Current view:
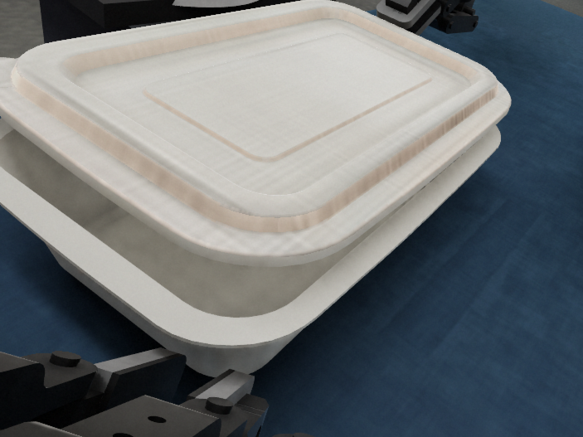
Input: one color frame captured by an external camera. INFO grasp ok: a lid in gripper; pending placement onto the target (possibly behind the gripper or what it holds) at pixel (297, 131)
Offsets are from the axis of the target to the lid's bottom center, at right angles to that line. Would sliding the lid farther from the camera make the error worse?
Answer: Yes
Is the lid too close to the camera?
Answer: No.
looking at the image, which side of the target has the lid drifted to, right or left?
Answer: right
